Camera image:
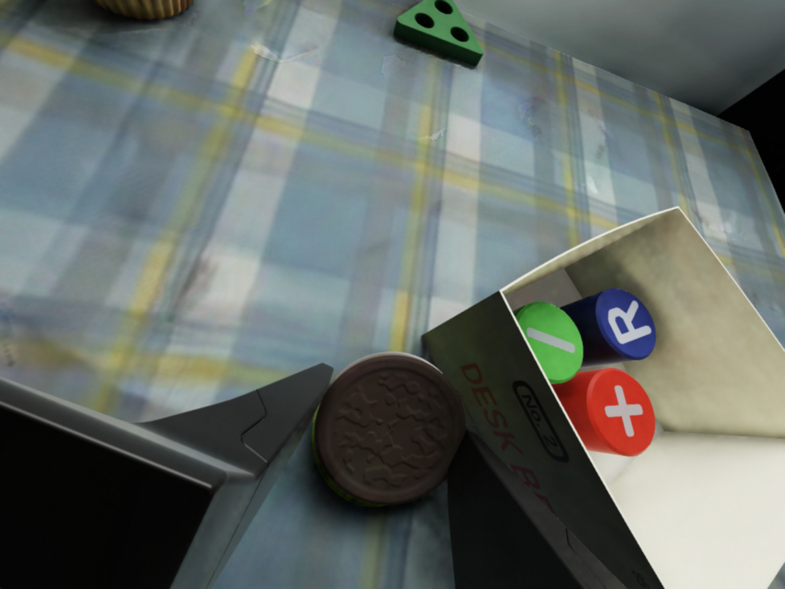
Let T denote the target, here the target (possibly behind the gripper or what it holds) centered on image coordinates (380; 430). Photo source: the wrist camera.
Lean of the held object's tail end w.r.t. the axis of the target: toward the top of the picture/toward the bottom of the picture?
down
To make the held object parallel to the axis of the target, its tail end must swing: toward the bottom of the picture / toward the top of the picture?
up
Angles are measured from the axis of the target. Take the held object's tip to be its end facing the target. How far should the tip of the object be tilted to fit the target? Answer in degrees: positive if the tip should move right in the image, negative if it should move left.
-9.0°
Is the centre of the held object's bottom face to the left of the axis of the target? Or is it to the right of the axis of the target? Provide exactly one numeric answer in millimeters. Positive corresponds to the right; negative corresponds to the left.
0.5
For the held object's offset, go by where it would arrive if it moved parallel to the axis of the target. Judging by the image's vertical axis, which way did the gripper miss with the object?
Up
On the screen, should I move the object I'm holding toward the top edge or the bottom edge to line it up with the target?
bottom
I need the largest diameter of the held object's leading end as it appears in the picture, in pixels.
145
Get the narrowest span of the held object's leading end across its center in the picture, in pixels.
138
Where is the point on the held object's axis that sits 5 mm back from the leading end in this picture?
(391, 429)
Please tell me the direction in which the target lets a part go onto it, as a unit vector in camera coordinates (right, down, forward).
[-0.27, 0.32, 0.91]
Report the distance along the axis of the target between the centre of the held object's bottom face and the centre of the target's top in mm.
Hard to tell when looking along the axis: roughly 2 to 15 mm. A look from the side would help.
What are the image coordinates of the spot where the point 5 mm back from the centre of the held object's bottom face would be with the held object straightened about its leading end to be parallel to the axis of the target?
(394, 422)
